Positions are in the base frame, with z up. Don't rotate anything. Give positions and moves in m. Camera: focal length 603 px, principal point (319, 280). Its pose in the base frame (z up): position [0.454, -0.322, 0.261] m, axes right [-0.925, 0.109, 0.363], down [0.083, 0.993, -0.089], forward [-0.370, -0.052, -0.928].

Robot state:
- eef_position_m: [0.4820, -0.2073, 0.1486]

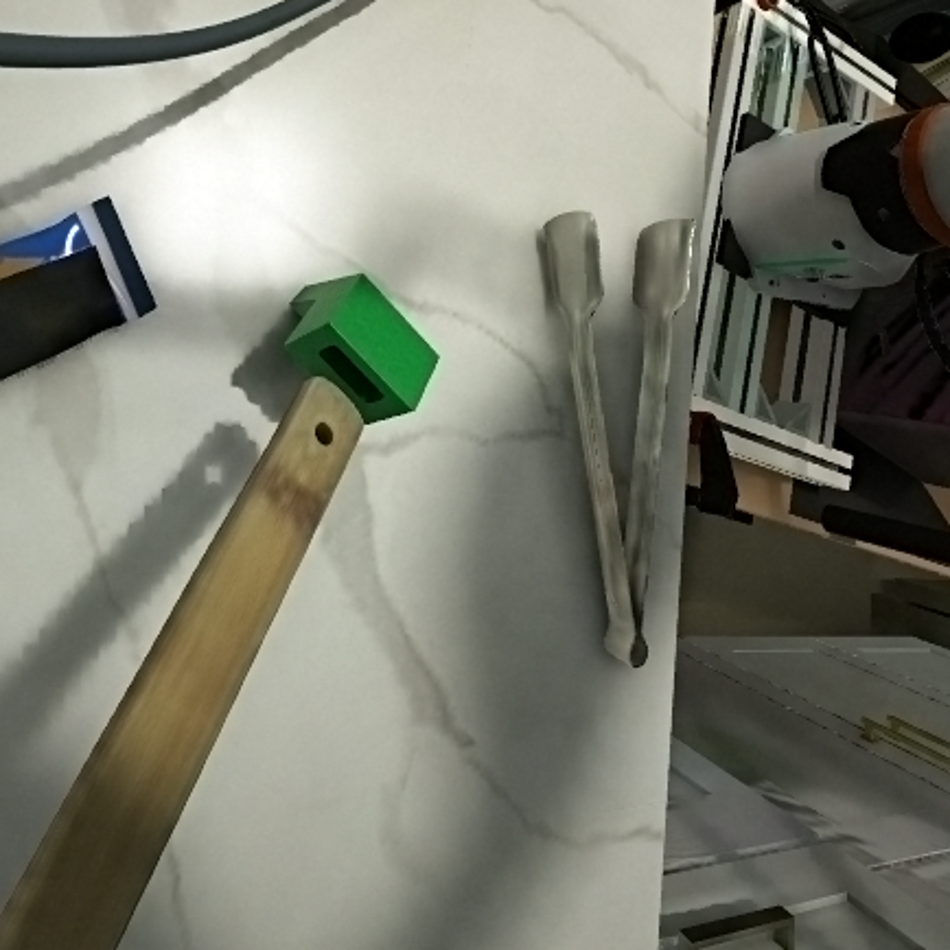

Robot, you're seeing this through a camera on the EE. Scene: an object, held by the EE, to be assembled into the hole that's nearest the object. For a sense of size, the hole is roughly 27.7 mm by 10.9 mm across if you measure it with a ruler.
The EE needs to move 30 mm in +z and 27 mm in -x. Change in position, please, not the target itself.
[-0.0270, 0.0000, 0.0300]
